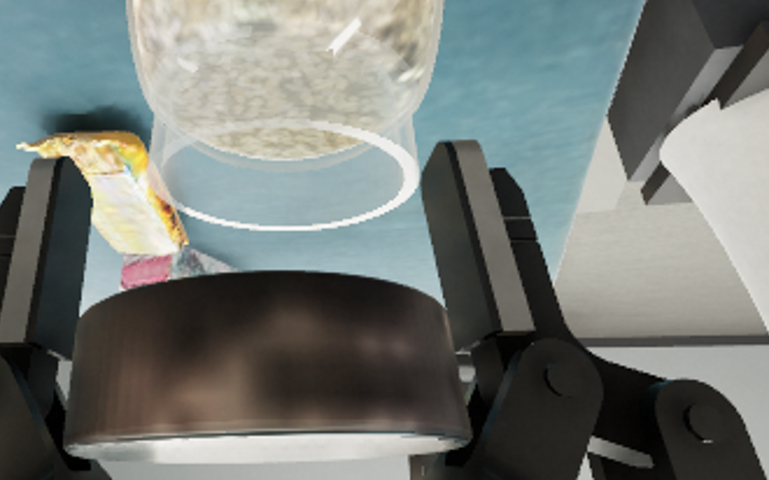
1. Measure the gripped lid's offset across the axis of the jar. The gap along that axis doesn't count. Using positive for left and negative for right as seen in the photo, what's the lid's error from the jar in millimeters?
+3.9 mm

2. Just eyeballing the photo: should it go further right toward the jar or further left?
It should go further right.

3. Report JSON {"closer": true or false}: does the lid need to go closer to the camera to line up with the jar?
{"closer": false}

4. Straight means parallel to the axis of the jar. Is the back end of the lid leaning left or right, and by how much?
Right, 4°

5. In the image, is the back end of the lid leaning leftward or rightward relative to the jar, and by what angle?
Rightward, 4°

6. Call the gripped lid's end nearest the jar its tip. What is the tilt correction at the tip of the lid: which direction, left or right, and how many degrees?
Right, 4°

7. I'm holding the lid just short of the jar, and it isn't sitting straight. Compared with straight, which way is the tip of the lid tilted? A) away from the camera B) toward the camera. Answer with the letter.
A

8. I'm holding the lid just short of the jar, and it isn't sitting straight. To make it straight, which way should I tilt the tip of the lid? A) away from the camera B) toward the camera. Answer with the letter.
B
